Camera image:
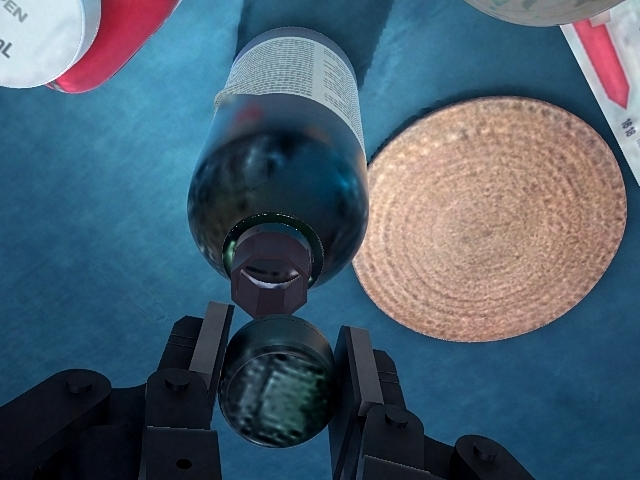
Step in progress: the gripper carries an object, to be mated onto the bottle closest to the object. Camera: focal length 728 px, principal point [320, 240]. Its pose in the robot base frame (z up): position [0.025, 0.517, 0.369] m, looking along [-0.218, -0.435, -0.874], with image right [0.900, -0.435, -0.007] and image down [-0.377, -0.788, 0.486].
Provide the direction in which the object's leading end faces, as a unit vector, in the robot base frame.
[-0.14, -0.18, -0.97]
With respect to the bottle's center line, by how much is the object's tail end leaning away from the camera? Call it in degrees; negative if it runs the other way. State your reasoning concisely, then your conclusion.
If it were straight, the object would be seen about 39° from end-on
It's seen about 26° from end-on
Its tail end leans 39 - 26 = 13° towards the camera, so its leading end points away from the camera
Answer: -13
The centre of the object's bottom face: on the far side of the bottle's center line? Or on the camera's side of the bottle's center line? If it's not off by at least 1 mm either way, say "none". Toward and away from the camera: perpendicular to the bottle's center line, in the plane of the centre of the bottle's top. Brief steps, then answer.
Leading end at [279, 364], bottle at [269, 288]
Gap along the axis ≈ 27.6 mm
Pushed straight on, it lands at [284, 305]
Its miss has a component of 16.1 px away from the camera
Scale that way ≈ 2.83 px/mm
Offset = 16.1 / 2.83 = 5.7 mm
Answer: far side
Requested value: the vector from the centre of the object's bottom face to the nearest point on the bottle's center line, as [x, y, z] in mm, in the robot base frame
[-1.1, 7.4, 0.0]
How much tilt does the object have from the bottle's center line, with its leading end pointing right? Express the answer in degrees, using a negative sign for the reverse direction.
-1
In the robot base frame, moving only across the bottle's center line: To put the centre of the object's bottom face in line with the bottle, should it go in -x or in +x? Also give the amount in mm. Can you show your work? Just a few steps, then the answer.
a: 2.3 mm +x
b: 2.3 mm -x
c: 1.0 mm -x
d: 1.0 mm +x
Move right ≈ -4.9 mm, along [0.84, -0.54, 0.00]
Move away from the camera ≈ -5.7 mm, along [-0.54, -0.84, 0.00]
x: -4.9 × 0.84 + -5.7 × -0.54 = -1.0 mm
Answer: c
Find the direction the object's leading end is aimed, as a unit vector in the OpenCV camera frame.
[-0.04, -0.28, 0.96]
